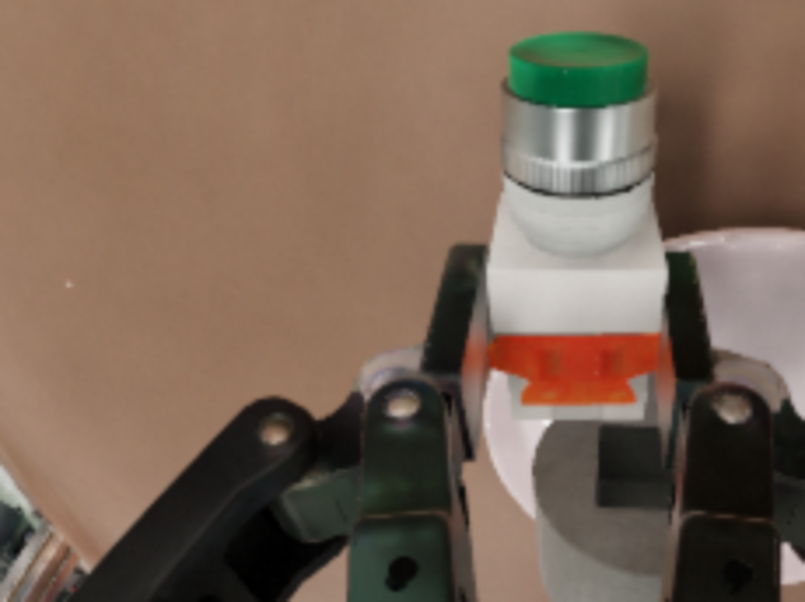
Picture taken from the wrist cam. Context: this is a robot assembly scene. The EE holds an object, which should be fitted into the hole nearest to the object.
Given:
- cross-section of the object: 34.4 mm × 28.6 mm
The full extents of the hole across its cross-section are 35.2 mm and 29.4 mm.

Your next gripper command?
Roll the object 5° clockwise, as seen from its rear end. Move the object 22.5 mm right and 7.8 mm away from the camera. Then slide it straight in.
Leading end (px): (577,404)
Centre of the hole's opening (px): (662,466)
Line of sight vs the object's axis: 44°
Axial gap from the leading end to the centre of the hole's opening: 30.0 mm
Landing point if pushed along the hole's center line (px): (576,482)
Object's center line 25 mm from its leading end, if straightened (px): (577,320)
